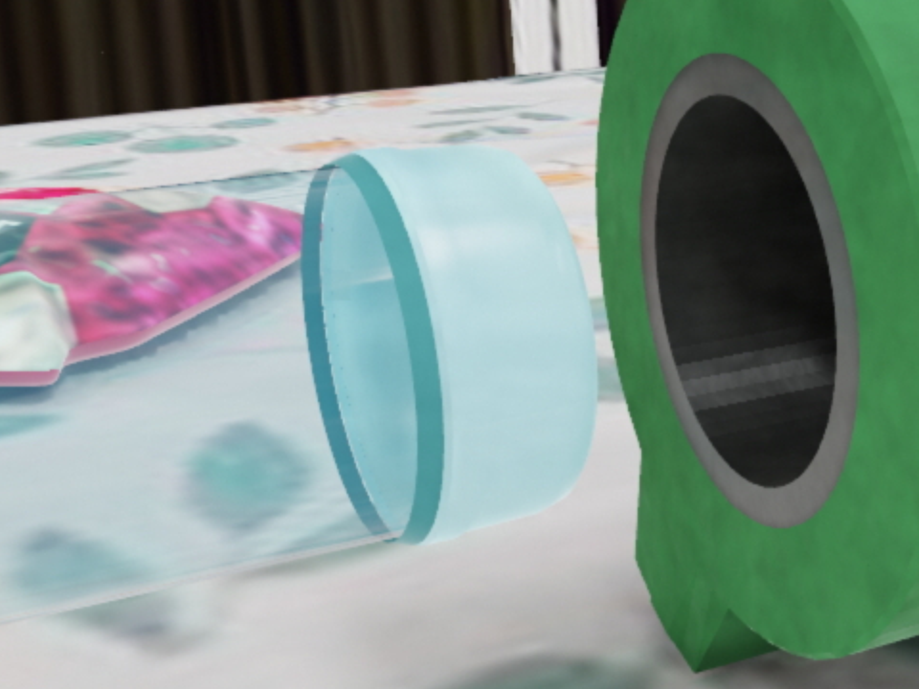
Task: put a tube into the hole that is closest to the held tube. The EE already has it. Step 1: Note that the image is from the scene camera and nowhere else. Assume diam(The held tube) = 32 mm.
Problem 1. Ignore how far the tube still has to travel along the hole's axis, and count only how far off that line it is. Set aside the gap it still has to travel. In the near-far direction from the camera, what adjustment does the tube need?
Move it farther from the camera.
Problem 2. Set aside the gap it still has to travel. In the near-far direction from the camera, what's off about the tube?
It's too near the camera.
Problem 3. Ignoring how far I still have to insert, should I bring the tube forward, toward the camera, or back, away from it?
I should bring it back.
